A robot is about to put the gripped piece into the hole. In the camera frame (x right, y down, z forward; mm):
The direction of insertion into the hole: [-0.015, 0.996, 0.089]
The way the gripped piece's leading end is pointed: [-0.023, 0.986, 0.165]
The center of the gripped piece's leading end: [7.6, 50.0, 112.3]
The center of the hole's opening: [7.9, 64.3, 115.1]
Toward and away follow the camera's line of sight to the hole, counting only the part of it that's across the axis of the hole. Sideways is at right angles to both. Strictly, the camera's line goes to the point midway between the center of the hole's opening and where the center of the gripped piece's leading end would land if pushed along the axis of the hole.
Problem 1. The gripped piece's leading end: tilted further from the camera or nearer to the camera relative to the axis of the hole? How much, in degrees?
4 degrees further

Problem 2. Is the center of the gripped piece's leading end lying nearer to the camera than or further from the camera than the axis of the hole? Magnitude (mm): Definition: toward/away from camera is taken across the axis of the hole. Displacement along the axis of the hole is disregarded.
2 mm nearer

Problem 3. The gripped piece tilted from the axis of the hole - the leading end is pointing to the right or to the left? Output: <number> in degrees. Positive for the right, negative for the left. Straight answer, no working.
-1

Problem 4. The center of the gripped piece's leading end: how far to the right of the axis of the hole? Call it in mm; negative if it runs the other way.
0
